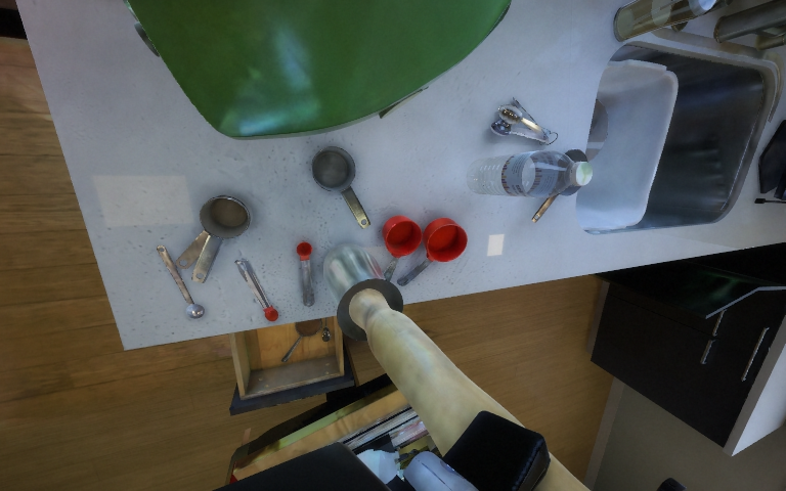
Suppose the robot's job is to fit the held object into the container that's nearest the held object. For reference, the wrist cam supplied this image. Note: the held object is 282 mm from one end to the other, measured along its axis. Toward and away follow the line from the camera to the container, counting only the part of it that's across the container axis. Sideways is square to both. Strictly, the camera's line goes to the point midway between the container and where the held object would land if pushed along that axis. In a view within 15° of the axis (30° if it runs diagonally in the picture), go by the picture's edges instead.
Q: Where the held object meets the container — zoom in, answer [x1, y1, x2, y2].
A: [250, 210, 500, 460]
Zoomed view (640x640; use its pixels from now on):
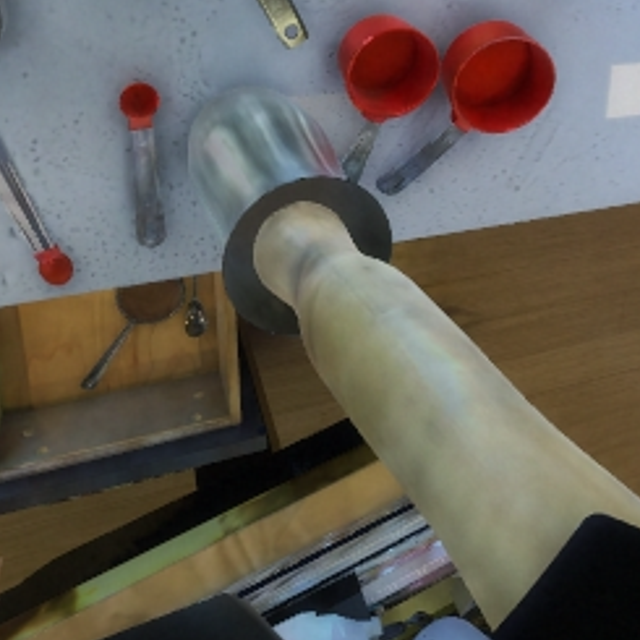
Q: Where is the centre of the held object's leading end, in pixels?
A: (301, 249)
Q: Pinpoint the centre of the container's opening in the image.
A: (310, 257)
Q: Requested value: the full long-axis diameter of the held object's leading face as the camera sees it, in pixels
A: 99 px
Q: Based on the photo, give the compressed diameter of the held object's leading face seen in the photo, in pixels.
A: 91 px
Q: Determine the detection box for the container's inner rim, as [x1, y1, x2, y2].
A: [224, 177, 390, 333]
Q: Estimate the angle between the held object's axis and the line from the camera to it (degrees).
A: 18.3°
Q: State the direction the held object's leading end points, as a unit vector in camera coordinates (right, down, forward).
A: [-0.29, -0.02, 0.96]
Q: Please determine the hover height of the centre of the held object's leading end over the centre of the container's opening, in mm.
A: 9.3 mm
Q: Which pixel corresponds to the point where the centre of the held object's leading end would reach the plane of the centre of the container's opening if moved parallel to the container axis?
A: (296, 239)
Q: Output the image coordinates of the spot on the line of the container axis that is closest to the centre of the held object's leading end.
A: (315, 267)
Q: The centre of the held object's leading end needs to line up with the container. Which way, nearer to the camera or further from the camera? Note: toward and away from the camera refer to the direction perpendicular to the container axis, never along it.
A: further
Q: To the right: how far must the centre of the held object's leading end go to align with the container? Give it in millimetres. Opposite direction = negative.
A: 1.8
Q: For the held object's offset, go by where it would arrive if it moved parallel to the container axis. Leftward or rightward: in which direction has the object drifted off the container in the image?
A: Leftward
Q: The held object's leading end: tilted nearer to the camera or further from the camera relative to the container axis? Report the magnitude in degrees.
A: further, 13.8°
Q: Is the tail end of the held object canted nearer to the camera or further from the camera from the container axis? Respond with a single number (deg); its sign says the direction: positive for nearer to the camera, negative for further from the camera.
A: 13.8
